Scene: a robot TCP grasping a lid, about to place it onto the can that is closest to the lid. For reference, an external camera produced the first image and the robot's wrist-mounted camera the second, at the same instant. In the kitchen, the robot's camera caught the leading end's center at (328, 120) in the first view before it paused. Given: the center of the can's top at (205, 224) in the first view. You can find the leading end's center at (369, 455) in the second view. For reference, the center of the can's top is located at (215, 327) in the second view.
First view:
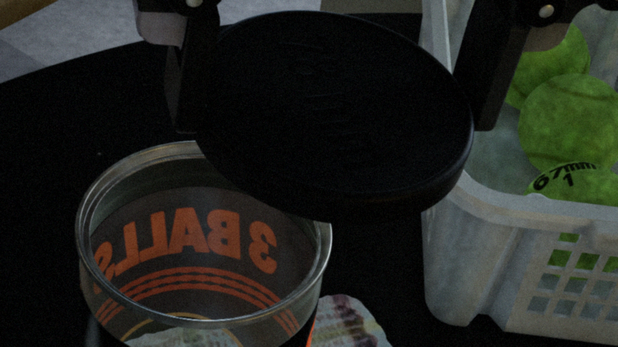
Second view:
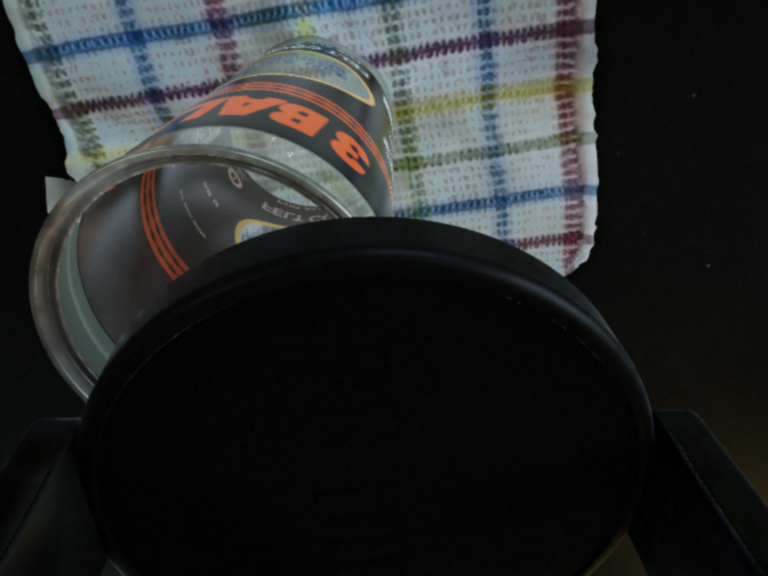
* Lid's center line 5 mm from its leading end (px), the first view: (332, 107)
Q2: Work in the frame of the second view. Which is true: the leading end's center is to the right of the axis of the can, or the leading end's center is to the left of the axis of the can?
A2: Right
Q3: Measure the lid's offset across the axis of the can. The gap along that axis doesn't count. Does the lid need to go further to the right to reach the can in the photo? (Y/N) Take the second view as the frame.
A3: N
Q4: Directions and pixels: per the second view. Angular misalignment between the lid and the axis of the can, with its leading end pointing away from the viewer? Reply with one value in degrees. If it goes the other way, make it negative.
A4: -1
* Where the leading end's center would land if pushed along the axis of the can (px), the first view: (312, 213)
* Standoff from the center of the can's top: 3.67 cm
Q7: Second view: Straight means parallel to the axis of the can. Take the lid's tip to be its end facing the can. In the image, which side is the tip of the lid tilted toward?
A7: Left
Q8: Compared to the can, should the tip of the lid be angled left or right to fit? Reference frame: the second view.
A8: Right.
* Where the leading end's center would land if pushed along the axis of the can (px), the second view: (374, 326)
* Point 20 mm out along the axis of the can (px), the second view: (187, 388)
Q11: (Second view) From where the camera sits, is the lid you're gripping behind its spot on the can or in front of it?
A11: In front
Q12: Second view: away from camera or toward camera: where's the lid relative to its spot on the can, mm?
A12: toward camera, 9.5 mm
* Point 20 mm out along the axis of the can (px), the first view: (209, 174)
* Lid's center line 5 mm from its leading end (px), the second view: (371, 481)
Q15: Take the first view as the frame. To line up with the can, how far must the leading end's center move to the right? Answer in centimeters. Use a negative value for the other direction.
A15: -3.12
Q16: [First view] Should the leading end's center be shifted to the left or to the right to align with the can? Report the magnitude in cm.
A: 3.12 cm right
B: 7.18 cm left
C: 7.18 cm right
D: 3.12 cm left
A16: D
